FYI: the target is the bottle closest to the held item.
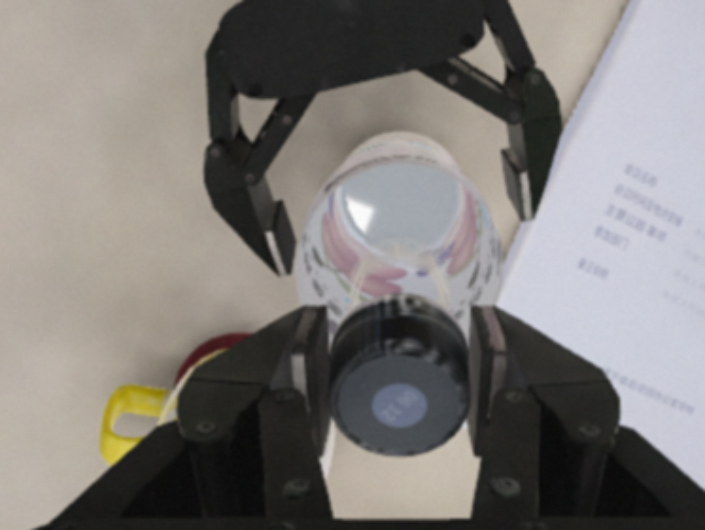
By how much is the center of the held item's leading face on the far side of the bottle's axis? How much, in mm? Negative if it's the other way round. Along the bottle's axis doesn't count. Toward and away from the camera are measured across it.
5

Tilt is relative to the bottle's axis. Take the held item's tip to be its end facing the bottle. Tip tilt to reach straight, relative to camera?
11° away from the camera.

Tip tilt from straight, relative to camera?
11° toward the camera.
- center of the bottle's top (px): (399, 308)
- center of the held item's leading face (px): (399, 352)
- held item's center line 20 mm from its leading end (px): (399, 404)
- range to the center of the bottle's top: 17.5 cm
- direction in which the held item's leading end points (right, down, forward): [-0.03, -0.49, 0.87]
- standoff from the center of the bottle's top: 17 mm
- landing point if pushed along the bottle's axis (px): (398, 327)
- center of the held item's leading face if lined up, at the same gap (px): (399, 331)
